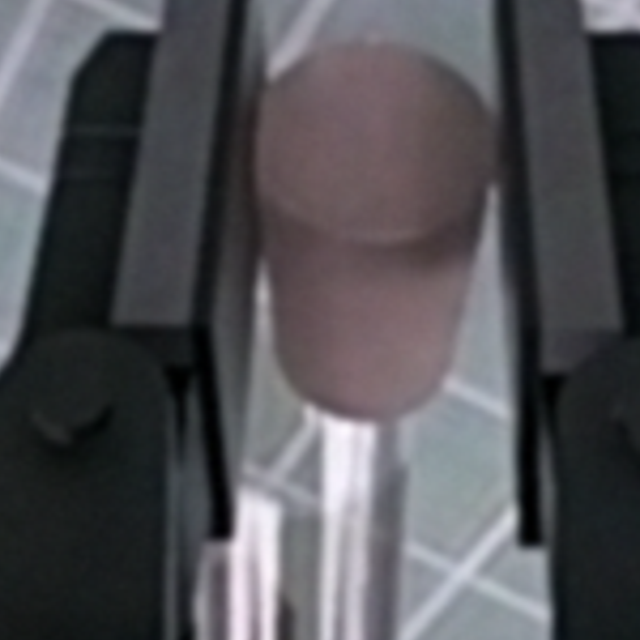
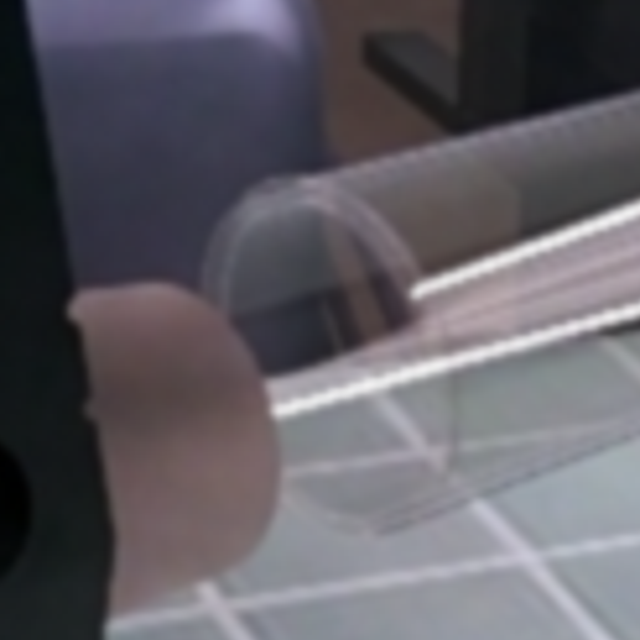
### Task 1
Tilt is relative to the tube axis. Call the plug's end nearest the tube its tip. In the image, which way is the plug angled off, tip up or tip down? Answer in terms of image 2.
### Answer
Tip down

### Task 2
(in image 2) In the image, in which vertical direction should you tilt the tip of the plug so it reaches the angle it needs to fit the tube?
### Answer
Up

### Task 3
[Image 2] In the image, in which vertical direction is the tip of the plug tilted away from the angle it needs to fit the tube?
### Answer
Down

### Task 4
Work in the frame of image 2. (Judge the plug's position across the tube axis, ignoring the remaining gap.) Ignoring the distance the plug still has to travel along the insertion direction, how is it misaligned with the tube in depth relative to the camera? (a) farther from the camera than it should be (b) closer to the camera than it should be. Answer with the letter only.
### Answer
a

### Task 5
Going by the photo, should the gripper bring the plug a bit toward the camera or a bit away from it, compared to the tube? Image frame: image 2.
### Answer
A bit toward the camera, 5 mm.

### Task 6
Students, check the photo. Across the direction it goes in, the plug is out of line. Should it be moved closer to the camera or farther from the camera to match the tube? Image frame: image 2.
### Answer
Closer

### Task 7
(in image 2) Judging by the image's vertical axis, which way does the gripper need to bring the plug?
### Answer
Up

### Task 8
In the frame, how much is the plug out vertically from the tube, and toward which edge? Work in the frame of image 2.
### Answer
1 mm, toward the bottom edge
